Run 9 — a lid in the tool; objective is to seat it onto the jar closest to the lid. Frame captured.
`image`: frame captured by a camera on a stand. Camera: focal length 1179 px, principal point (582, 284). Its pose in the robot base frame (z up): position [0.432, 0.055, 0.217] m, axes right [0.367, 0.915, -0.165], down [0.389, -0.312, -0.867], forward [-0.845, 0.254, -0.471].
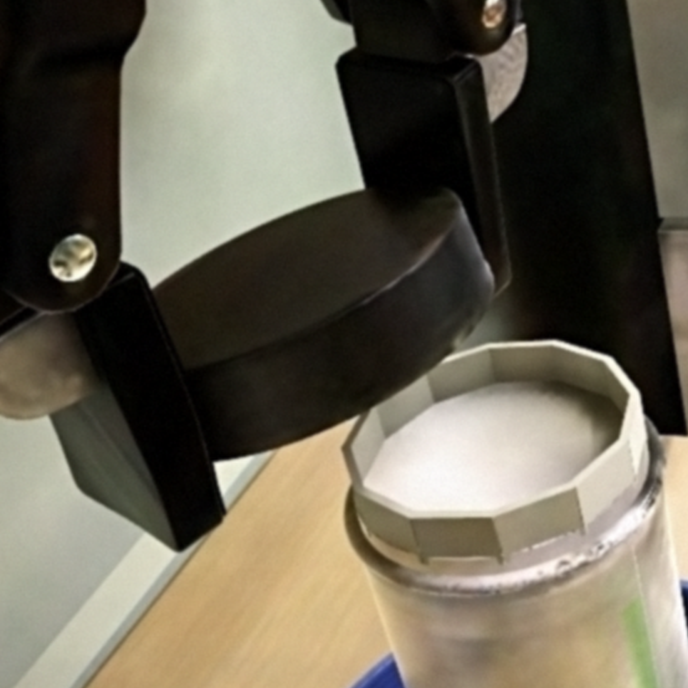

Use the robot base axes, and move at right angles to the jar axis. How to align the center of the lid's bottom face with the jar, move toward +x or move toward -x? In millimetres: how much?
-x, 0.1 mm

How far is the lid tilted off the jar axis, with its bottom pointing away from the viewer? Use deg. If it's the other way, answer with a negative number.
-5.8

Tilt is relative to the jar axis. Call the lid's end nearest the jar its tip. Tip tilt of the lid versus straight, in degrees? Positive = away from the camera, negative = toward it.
-5.8°

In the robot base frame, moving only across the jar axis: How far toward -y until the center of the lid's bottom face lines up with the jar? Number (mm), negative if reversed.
-20.2

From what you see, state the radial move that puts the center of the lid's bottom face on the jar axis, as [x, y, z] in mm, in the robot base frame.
[-0.1, 20.2, 0.0]

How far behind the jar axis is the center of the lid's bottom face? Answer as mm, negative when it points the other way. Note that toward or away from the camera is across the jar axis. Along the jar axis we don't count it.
-2.2

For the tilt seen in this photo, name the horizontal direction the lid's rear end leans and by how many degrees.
Left, 8.5°

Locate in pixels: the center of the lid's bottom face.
(319, 348)

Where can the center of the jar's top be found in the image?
(491, 419)

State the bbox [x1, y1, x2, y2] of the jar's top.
[344, 340, 638, 518]

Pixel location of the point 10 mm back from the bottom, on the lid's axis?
(286, 284)

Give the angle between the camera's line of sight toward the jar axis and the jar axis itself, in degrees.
56.5°

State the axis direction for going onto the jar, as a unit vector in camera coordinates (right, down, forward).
[0.16, 0.87, 0.47]

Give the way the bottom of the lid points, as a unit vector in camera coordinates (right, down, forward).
[0.33, 0.86, 0.40]

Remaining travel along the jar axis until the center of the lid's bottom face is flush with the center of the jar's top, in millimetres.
20.3 mm

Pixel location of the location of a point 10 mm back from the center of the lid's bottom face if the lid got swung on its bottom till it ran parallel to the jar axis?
(298, 283)

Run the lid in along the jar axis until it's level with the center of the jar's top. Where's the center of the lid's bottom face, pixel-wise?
(357, 468)

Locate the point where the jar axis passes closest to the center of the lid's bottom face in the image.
(461, 300)
